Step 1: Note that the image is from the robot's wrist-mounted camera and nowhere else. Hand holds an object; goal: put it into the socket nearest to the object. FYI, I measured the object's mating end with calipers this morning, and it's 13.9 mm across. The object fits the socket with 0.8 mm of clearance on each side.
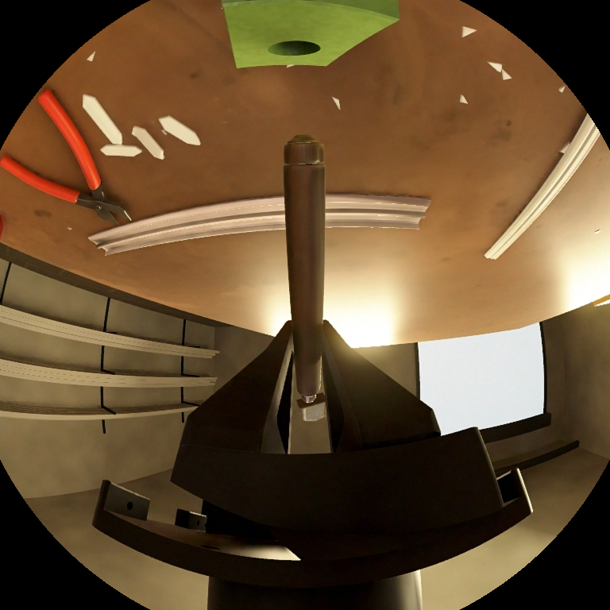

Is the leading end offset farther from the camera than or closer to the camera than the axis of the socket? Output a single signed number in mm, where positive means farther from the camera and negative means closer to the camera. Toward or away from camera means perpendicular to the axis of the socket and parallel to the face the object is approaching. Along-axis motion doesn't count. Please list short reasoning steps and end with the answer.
Leading end at (303, 135), socket at (294, 48)
Gap along the axis ≈ 30.4 mm
Pushed straight in, it lands at (301, 52)
Its miss has a component of 3.5 px farther from the camera
Scale that way ≈ 0.92 px/mm
Offset = 3.5 / 0.92 = 3.8 mm
So: +3.8
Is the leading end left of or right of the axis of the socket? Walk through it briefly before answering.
Leading end at (303, 135), socket at (294, 48)
Gap along the axis ≈ 30.4 mm
Pushed straight in, it lands at (301, 52)
Its miss has a component of 7.3 px right
Scale that way ≈ 3.34 px/mm
Offset = 7.3 / 3.34 = 2.2 mm
So: Right
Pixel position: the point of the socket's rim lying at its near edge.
(293, 40)
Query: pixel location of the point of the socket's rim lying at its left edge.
(267, 50)
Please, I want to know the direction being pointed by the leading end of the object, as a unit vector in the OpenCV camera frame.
[-0.02, -0.81, -0.58]
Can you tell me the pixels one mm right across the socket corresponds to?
3.4
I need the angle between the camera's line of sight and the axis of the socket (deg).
70
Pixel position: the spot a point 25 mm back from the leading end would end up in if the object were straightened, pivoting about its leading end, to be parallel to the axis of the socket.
(305, 203)
